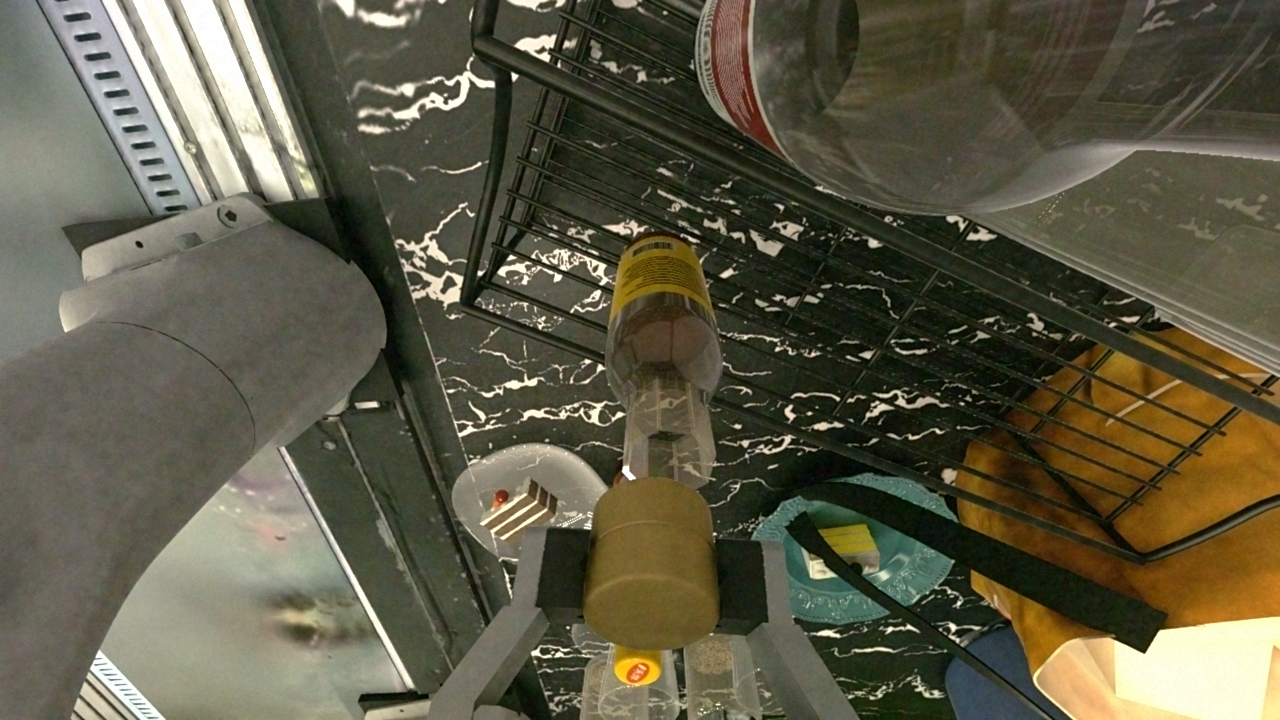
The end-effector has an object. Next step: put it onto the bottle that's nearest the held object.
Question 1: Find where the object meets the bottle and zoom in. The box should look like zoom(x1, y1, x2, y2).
zoom(470, 370, 810, 710)
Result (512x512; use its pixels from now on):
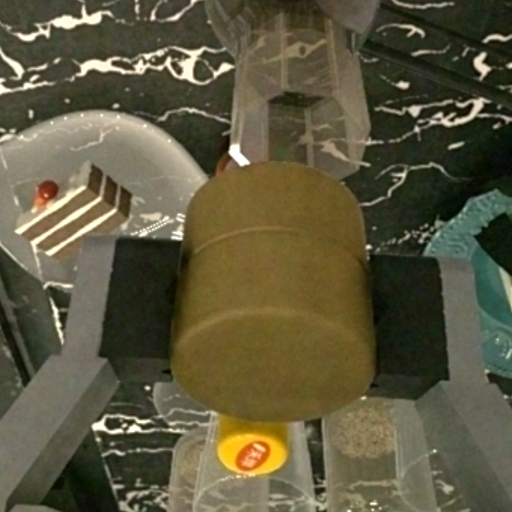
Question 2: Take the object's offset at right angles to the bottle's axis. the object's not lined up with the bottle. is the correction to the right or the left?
to the right
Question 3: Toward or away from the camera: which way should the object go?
Toward the camera
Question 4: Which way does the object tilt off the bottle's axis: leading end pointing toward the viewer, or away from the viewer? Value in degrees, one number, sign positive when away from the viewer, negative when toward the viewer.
-5
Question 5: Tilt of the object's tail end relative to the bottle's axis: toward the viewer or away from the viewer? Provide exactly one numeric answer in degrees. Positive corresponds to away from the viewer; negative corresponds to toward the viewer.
5
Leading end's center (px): (273, 221)
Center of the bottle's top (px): (299, 140)
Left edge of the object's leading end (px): (185, 222)
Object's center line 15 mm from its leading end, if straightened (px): (274, 295)
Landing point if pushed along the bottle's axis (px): (273, 186)
